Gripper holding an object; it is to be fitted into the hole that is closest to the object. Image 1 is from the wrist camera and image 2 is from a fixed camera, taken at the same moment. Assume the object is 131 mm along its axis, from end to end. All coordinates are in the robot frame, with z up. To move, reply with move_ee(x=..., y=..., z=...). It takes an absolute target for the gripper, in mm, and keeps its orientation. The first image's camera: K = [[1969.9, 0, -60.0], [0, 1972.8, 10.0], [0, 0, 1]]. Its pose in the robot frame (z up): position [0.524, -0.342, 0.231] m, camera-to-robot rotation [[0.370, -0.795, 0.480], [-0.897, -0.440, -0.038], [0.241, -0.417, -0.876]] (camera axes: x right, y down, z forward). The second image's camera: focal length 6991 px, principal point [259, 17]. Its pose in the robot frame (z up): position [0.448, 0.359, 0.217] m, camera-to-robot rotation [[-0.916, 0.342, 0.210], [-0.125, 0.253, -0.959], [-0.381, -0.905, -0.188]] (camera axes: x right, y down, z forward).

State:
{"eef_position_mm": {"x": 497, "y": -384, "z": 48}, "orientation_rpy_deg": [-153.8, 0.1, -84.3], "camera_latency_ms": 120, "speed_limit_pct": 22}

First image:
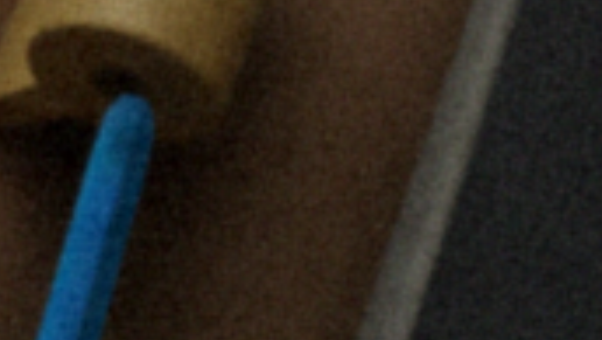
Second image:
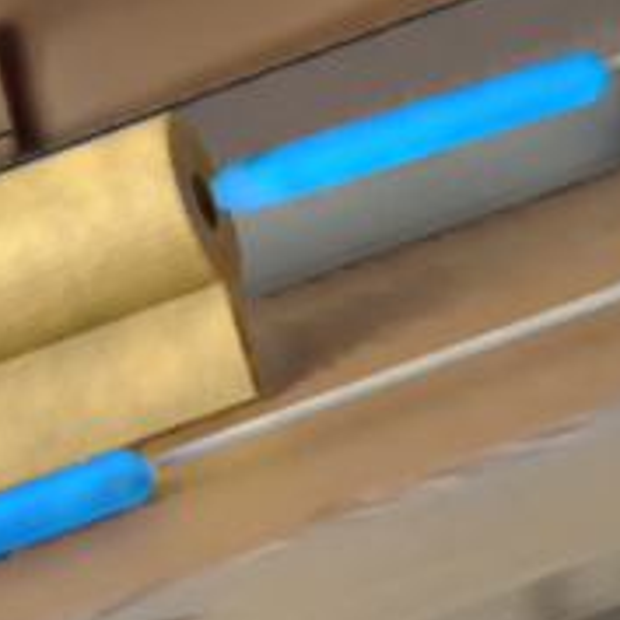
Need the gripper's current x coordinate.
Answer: 497 mm

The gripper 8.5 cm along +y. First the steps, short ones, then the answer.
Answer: Now at {"x": 497, "y": -384, "z": 48}
Move by {"x": 0, "y": 85, "z": 0}
x: 497 + 0 = 497
y: -384 + 85 = -299
z: 48 + 0 = 48
Final answer: move_ee(x=497, y=-299, z=48)
